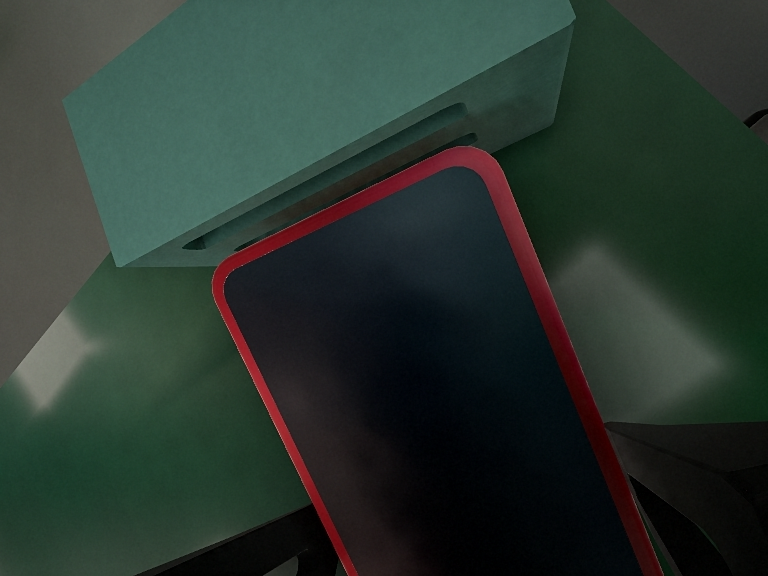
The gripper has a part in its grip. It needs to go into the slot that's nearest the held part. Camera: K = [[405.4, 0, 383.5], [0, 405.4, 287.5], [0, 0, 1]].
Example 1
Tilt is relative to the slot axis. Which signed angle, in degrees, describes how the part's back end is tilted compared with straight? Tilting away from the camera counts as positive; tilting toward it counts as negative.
+9°

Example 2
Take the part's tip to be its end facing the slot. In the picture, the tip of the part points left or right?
left

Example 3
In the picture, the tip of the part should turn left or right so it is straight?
right

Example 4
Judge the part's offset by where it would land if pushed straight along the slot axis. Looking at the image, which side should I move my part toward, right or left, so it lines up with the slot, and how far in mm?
Left, 3.0 mm

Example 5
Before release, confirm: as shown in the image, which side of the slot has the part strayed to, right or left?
Right

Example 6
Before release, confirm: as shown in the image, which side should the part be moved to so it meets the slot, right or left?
Left
